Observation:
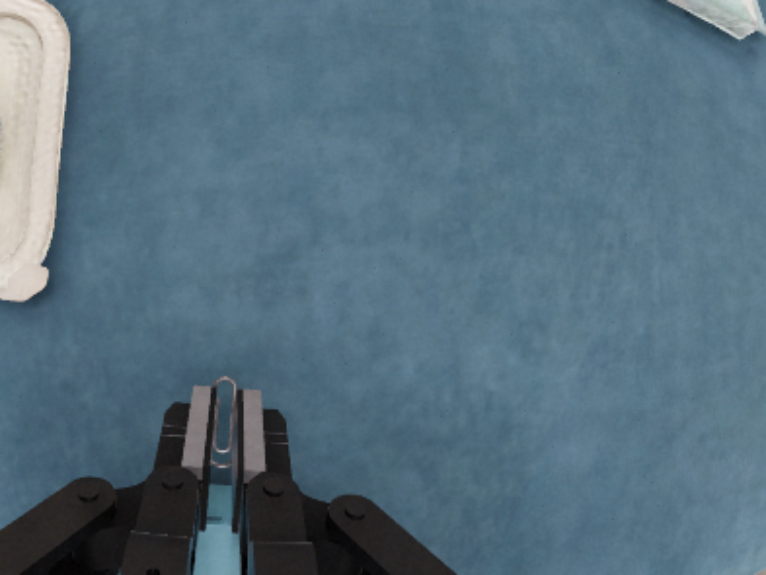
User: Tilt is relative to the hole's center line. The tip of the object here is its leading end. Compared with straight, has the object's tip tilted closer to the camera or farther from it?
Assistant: Farther from the camera.
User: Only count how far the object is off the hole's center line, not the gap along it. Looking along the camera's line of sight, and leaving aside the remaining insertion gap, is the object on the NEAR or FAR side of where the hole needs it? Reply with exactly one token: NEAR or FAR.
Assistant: NEAR
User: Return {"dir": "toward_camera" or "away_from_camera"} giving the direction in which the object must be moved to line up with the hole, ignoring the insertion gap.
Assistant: {"dir": "away_from_camera"}
